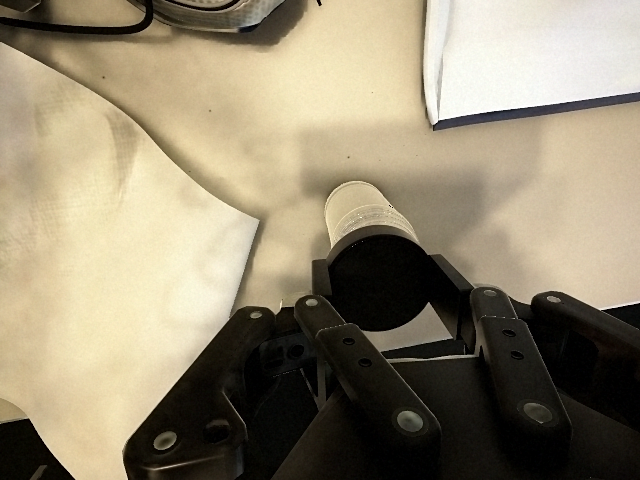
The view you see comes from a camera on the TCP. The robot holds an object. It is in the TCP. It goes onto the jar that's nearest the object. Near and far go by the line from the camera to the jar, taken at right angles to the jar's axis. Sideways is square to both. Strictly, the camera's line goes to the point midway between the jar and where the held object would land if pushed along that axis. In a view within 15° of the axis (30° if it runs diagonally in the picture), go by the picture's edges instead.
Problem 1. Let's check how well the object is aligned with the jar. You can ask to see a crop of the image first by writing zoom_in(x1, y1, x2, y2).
zoom_in(280, 190, 470, 380)
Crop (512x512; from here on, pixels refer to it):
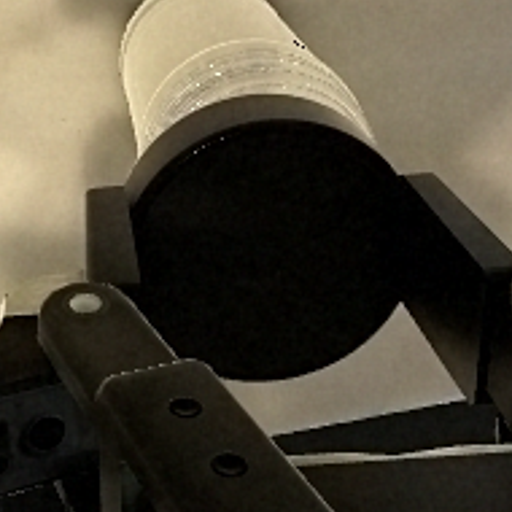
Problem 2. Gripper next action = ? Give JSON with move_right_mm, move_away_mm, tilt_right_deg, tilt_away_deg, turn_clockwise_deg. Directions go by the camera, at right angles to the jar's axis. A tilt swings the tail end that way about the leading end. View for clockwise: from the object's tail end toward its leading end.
{"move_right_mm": 5.1, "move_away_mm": 2.8, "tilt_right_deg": 1, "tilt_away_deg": -3, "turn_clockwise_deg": 0}
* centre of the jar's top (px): x=271, y=191
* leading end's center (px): x=255, y=224
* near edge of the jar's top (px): x=226, y=96
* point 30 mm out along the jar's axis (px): x=308, y=263
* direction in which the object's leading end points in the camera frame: [-0.05, -0.38, 0.92]
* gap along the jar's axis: 15.0 mm
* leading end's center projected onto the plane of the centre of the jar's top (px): x=241, y=191
